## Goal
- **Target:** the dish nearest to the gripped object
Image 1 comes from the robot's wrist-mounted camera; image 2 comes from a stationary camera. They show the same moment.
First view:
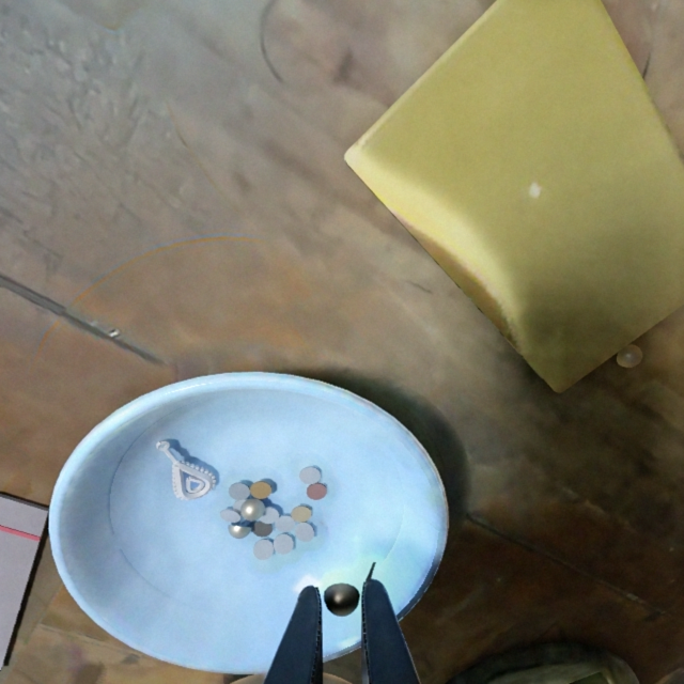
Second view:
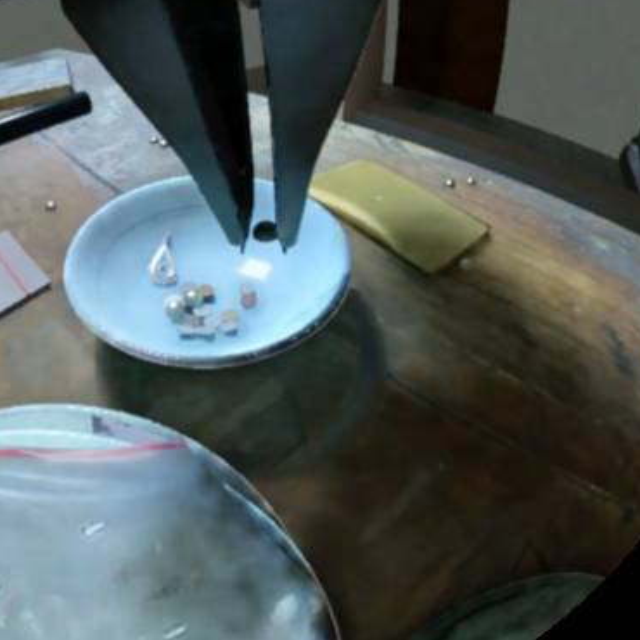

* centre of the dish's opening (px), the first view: [258, 551]
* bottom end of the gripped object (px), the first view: [341, 595]
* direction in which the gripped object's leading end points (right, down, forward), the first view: [0.01, -0.40, 0.92]
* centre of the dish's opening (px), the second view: [207, 243]
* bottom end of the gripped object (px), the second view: [266, 233]
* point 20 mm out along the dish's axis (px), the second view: [204, 188]
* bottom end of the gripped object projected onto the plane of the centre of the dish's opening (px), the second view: [264, 259]
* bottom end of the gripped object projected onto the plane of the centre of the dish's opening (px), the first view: [338, 558]

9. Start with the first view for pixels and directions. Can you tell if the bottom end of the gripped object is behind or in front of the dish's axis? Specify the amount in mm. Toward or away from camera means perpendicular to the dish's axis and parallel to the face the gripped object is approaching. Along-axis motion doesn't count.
3.2 mm behind

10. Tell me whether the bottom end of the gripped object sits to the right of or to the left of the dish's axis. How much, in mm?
19.0 mm right

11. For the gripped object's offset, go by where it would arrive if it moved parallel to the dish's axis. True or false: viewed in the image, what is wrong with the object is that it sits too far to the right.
True

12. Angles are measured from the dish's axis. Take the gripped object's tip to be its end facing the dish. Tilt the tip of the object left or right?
Left

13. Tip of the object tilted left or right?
Right
